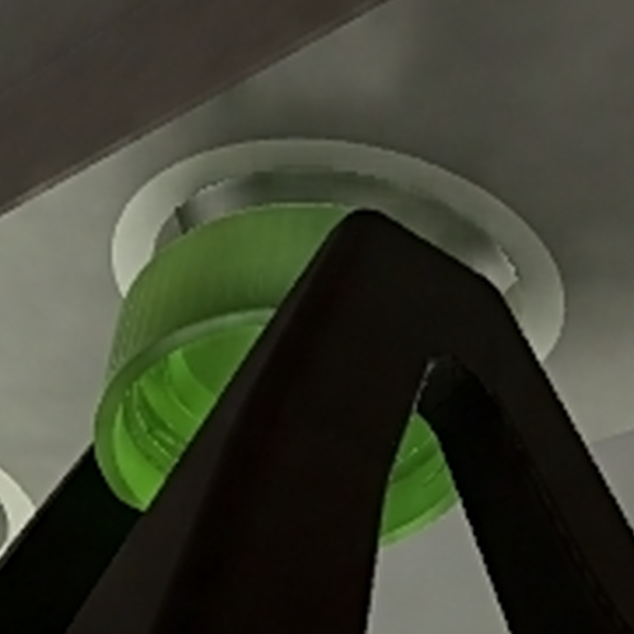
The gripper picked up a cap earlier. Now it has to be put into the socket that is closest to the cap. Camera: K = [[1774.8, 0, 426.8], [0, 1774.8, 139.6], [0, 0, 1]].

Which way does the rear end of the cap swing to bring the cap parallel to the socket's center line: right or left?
left

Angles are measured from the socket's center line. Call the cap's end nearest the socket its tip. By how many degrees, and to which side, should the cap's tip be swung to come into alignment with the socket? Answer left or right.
8 degrees, right

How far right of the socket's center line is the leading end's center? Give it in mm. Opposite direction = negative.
-2.2

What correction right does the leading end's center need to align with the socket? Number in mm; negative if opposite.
2.2

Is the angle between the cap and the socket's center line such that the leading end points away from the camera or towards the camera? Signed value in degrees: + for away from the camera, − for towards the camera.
9
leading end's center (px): x=300, y=325
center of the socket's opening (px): x=335, y=291
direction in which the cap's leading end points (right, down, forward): [-0.02, -0.65, 0.76]
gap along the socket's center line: 4.0 mm
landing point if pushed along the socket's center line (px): x=309, y=287
